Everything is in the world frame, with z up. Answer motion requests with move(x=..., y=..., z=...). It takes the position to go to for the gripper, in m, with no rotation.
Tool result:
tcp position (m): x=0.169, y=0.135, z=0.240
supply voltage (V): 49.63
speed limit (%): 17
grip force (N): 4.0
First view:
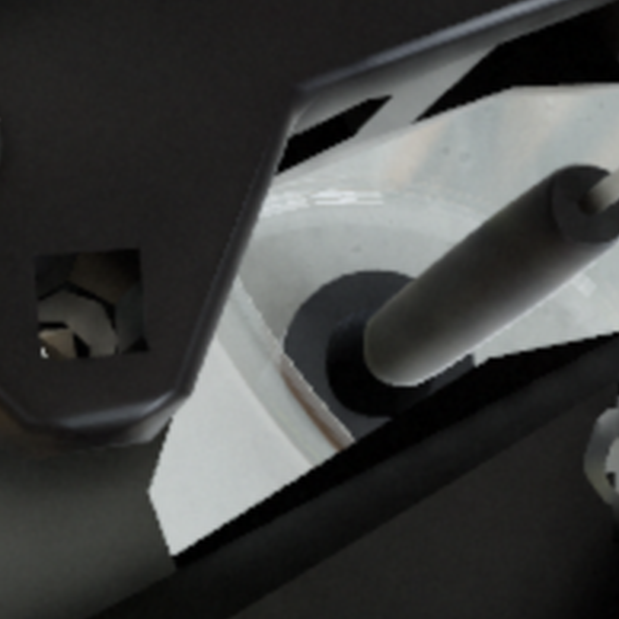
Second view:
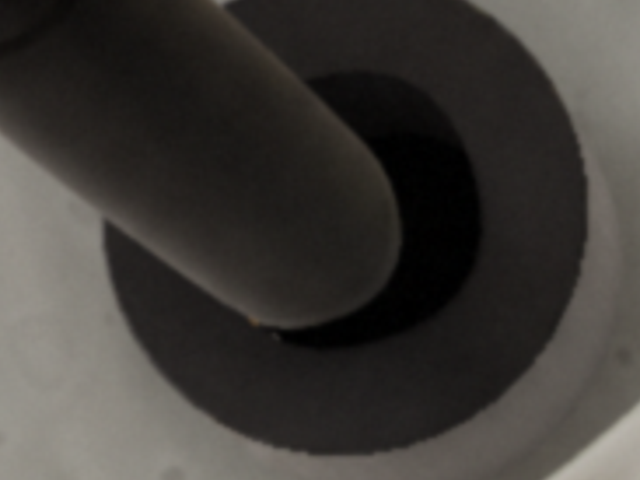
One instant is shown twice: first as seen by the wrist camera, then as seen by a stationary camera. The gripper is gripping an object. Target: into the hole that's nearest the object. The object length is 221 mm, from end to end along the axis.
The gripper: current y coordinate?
0.135

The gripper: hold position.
move(x=0.169, y=0.135, z=0.240)
